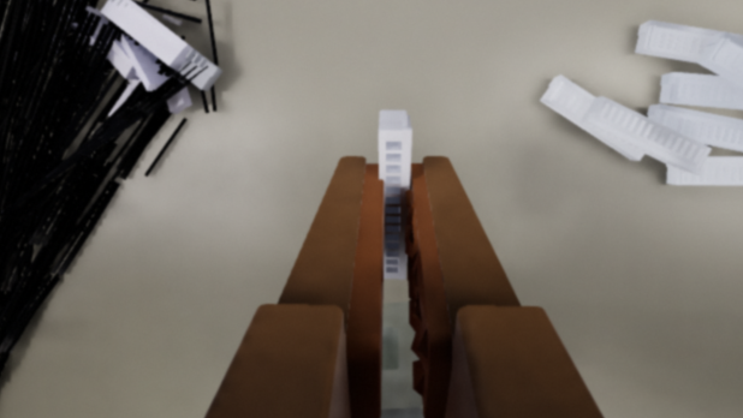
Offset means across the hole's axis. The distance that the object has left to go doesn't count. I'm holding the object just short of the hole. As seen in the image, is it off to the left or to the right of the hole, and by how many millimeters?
To the right, 5.4 mm
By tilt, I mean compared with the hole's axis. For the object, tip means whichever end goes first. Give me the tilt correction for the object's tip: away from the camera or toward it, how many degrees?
Toward the camera, 18°
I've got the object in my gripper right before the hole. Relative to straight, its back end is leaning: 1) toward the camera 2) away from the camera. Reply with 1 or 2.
1
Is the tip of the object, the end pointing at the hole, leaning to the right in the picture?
No
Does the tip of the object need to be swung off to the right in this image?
Yes.
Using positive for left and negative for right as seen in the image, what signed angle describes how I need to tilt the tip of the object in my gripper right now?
-5°
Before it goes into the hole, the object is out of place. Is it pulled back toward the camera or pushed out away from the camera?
Pushed out
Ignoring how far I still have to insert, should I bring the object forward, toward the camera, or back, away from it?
I should bring it forward.
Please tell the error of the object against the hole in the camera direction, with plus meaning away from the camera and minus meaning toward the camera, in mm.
+1.4 mm
